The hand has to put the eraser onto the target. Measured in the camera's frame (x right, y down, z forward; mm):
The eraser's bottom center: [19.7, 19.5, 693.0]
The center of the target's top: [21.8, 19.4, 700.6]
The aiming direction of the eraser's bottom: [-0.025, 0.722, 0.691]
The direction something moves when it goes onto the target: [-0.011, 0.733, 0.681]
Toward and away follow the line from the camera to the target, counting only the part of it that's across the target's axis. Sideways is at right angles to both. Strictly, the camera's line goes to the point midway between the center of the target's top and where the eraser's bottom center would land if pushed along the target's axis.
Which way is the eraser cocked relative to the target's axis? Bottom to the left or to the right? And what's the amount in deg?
0.9° left
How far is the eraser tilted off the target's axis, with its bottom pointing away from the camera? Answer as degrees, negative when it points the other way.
0.8
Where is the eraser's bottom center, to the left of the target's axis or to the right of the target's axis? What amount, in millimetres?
2 mm left
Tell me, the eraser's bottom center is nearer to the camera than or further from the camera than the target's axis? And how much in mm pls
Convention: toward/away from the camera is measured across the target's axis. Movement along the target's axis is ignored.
6 mm nearer
